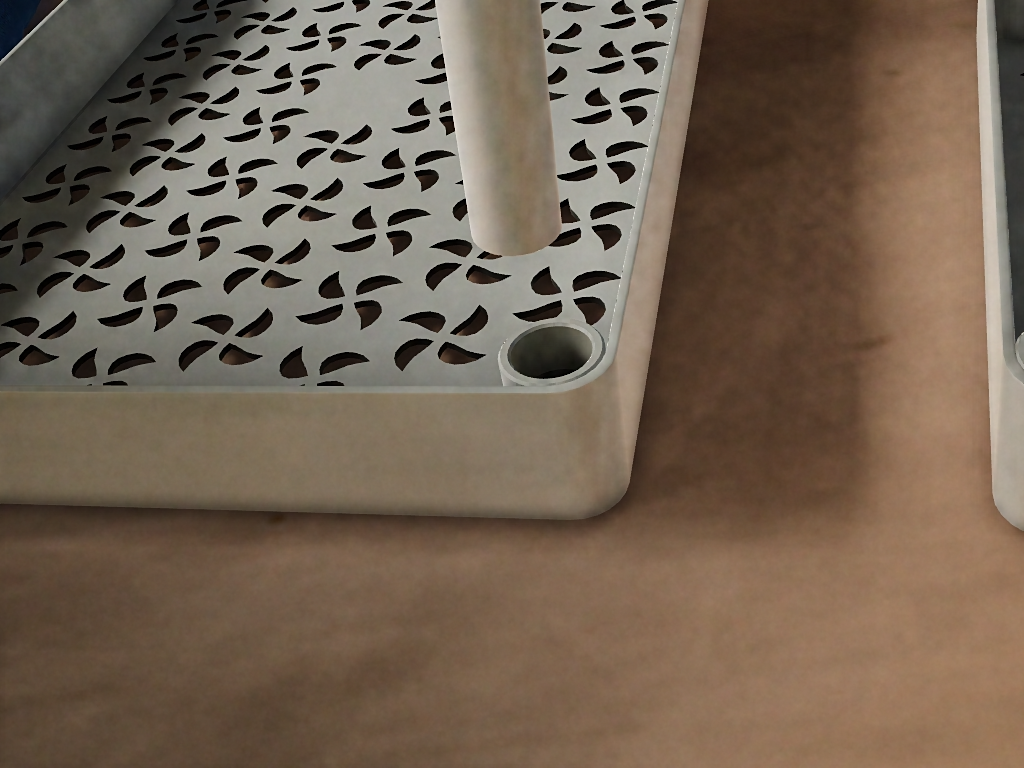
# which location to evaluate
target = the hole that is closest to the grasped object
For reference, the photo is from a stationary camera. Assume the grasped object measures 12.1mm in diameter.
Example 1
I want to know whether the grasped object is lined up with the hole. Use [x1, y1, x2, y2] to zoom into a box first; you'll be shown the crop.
[230, 0, 810, 580]
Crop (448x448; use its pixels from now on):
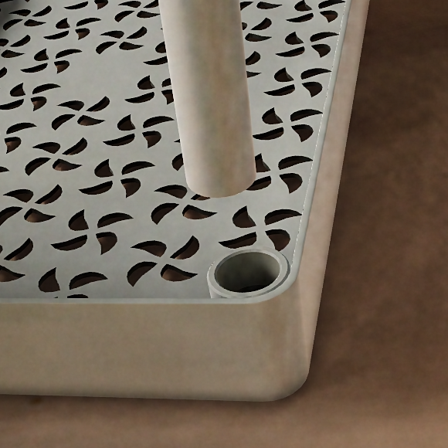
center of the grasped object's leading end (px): (221, 178)
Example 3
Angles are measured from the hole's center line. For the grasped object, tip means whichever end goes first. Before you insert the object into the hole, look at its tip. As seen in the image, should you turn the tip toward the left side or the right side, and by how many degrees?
The right side, 3.0 degrees
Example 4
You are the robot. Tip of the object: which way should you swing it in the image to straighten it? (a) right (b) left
a
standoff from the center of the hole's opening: 24 mm
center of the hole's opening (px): (247, 270)
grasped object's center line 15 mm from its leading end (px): (212, 102)
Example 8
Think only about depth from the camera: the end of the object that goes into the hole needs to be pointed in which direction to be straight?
Toward the camera
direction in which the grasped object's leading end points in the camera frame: [0.11, 0.74, 0.66]
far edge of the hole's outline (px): (244, 251)
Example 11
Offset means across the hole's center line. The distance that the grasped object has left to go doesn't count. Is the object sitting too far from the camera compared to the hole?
No
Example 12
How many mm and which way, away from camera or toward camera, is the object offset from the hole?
4 mm toward the camera.
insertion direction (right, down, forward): [0.16, 0.75, 0.64]
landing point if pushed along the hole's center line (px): (241, 284)
